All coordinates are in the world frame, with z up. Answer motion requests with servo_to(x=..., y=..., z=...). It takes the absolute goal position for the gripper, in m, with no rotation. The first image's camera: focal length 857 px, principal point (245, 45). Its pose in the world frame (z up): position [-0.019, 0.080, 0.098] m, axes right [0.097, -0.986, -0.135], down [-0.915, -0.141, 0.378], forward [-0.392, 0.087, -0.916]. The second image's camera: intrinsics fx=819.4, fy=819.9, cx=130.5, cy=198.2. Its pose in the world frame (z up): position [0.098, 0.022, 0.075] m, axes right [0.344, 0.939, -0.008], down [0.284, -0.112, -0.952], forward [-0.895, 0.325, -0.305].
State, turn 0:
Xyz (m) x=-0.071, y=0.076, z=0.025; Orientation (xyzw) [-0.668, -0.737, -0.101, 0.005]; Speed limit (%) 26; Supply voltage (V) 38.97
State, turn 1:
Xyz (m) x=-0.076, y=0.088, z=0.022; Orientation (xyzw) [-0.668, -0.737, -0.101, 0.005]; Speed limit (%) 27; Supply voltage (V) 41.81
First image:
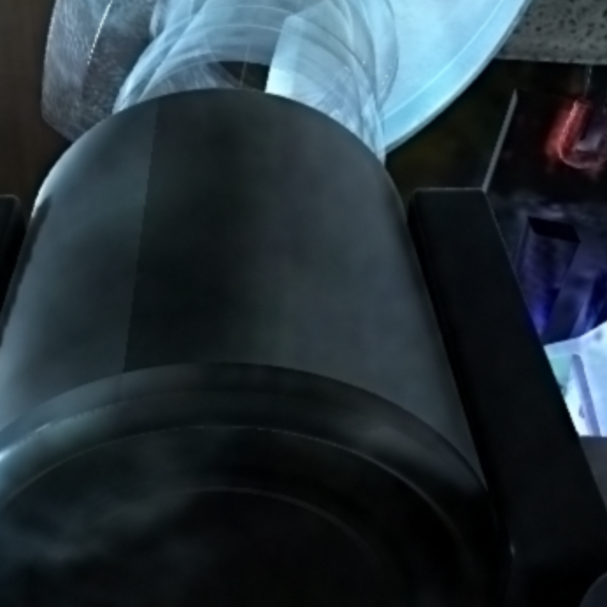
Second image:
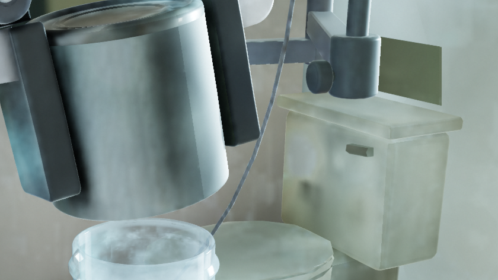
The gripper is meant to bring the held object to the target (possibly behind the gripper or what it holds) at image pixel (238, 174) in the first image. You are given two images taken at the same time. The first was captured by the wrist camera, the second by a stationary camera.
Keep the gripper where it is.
servo_to(x=-0.076, y=0.088, z=0.022)

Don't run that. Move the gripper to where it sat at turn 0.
servo_to(x=-0.071, y=0.076, z=0.025)
